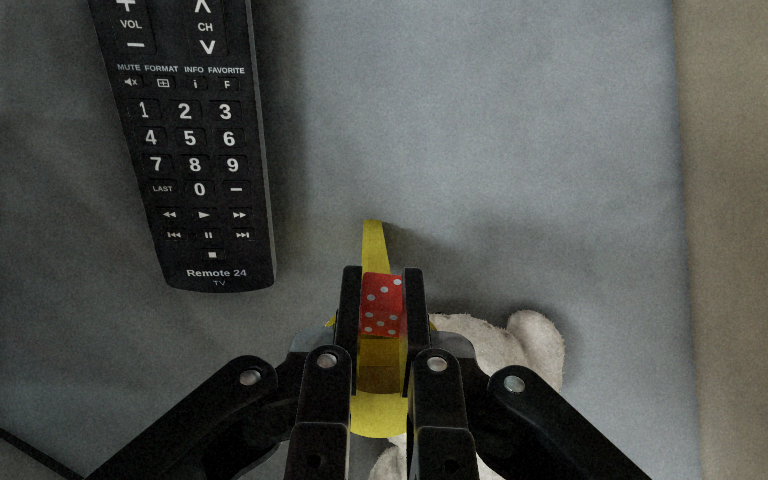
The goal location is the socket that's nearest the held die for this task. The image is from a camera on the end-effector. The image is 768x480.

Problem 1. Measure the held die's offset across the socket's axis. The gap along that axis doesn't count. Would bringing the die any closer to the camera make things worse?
No
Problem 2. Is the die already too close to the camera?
No
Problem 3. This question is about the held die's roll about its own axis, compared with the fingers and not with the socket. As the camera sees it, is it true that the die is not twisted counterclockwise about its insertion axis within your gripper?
Yes
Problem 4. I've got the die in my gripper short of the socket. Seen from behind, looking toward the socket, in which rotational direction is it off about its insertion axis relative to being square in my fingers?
Clockwise
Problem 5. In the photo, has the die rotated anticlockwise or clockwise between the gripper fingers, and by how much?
It has rotated 5° clockwise between the fingers.
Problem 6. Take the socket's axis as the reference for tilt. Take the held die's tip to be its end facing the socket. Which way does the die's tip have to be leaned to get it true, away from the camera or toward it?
Toward
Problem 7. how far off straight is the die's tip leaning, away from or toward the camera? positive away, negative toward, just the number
+8°
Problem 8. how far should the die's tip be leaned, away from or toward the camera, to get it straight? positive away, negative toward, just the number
-8°
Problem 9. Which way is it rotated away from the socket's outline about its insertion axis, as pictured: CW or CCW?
CW
